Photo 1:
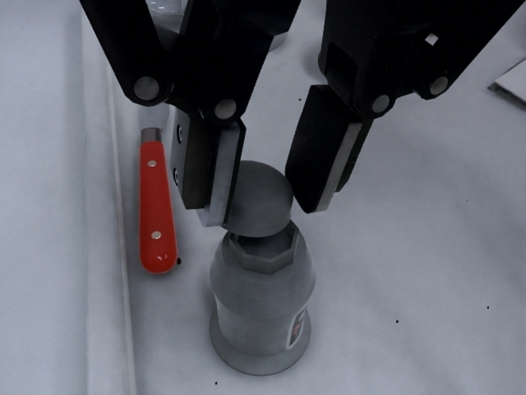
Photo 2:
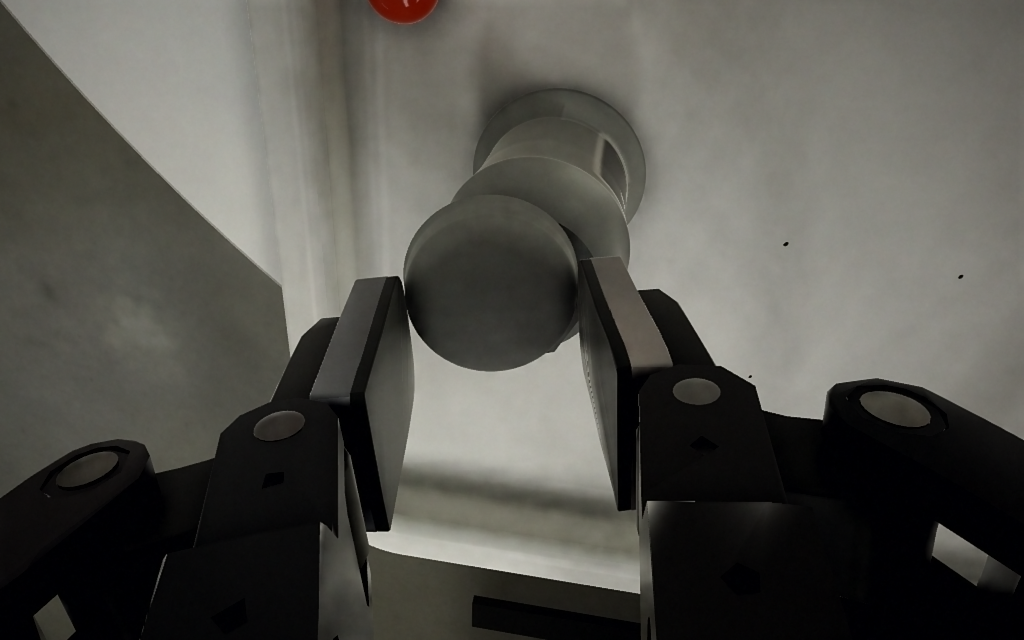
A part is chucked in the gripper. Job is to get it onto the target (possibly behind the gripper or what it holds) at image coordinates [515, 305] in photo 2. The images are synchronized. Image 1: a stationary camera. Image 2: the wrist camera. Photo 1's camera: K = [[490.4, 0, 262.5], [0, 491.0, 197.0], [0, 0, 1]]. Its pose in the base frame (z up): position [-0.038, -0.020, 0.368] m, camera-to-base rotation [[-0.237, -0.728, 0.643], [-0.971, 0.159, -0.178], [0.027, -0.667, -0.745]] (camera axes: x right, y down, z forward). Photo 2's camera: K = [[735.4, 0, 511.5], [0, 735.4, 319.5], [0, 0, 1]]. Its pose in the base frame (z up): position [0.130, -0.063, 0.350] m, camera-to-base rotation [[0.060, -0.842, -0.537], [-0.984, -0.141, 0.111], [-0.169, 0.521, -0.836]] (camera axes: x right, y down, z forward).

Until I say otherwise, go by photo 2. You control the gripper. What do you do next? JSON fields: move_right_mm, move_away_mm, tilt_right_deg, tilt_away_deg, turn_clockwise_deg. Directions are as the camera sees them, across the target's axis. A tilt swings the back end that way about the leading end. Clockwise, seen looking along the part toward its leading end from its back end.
{"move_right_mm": 5.8, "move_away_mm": 7.2, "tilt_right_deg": -10, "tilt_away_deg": 7, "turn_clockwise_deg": 0}
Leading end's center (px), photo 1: (248, 205)
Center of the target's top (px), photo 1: (264, 233)
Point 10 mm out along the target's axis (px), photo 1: (265, 214)
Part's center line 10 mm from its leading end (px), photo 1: (253, 182)
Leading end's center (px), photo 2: (490, 278)
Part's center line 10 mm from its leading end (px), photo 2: (491, 305)
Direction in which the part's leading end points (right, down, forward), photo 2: [-0.03, -0.47, 0.88]
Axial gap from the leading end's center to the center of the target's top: 6 mm
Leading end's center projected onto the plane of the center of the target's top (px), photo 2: (497, 262)
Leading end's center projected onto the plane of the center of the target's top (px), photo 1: (248, 216)
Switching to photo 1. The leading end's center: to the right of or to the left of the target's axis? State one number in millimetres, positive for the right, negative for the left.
-6
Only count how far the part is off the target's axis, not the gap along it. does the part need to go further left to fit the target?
no
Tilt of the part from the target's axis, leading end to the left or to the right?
Left
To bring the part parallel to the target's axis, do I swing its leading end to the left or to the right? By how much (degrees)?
10° right
